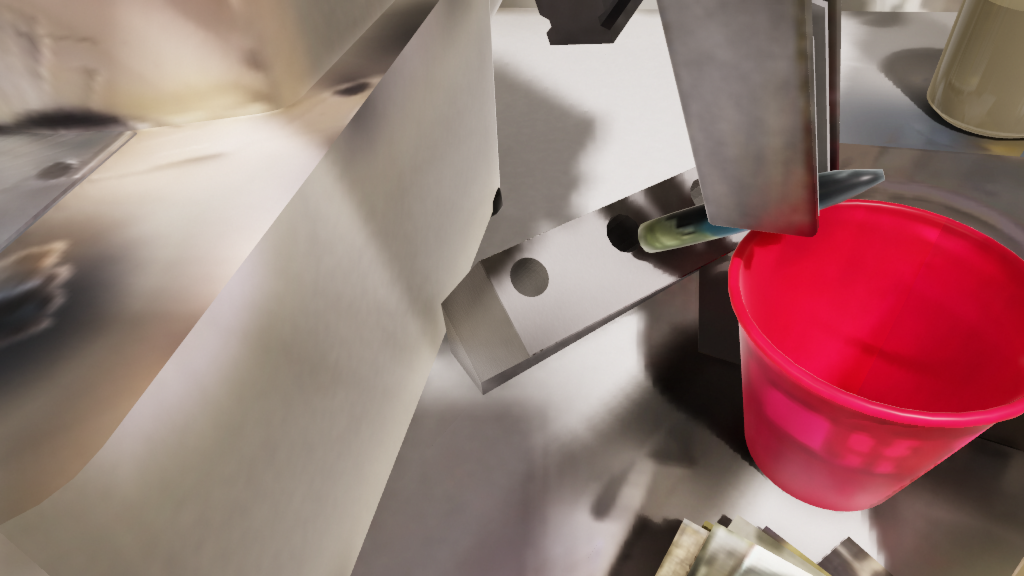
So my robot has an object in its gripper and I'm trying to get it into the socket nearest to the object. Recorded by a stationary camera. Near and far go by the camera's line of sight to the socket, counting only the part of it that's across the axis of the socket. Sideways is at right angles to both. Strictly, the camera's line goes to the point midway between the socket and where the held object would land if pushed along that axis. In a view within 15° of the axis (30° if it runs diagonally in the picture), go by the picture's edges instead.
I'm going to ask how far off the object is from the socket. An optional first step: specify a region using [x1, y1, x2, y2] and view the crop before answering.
[580, 150, 740, 310]
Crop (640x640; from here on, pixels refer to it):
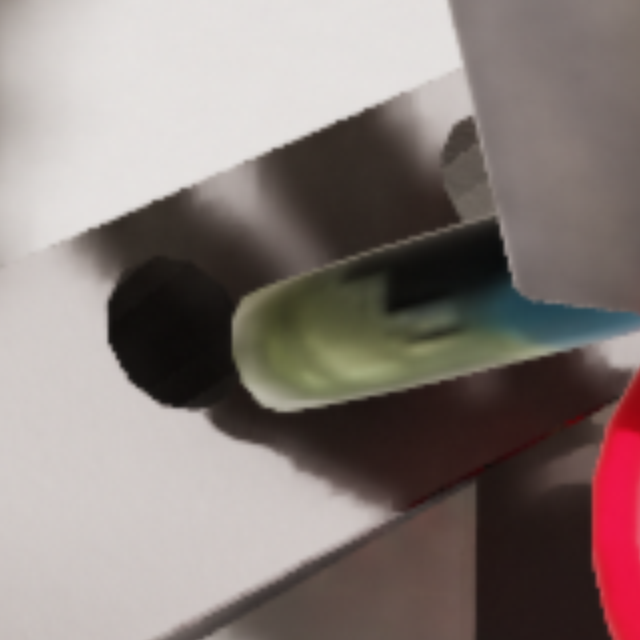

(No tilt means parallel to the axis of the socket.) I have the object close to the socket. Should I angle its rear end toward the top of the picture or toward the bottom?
Top

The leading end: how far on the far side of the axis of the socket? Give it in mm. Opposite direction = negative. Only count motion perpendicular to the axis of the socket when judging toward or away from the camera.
0.2

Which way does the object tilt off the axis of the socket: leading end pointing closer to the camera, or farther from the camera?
closer

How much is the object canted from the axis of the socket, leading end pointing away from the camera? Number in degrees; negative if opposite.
-10

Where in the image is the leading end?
[272, 350]

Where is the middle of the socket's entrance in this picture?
[176, 333]

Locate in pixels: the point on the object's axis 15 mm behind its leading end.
[426, 309]

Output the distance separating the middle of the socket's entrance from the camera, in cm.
21.7 cm

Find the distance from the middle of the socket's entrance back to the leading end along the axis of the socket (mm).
8.6

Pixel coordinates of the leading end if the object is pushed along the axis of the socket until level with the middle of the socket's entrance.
[218, 387]
